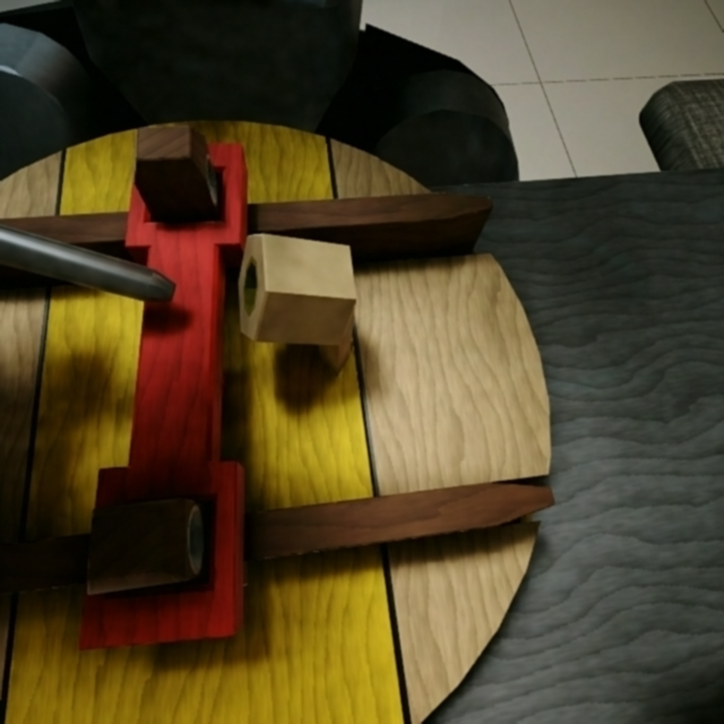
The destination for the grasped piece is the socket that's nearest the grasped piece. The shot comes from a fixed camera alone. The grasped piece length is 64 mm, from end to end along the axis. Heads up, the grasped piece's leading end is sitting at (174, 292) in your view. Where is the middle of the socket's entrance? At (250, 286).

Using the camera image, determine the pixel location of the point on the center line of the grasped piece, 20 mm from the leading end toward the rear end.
(74, 264)

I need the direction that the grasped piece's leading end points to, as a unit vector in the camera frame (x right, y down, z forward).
[0.90, 0.24, 0.36]

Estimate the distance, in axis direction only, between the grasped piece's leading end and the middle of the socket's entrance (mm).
16.5

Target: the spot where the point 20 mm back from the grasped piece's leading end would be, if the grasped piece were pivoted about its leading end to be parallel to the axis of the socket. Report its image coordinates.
(69, 283)

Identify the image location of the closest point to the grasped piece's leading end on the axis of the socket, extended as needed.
(175, 279)

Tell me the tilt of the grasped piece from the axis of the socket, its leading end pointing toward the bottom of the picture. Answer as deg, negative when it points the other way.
12

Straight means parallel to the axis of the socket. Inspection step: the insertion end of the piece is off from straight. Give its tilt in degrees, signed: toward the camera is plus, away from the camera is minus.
7°

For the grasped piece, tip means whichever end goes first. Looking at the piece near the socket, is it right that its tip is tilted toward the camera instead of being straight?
Yes

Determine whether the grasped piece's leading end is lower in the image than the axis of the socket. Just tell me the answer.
Yes

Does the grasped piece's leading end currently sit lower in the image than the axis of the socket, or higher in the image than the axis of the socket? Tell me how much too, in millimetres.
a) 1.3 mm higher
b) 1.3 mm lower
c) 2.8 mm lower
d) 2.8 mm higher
c

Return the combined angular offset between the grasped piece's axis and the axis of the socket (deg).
13
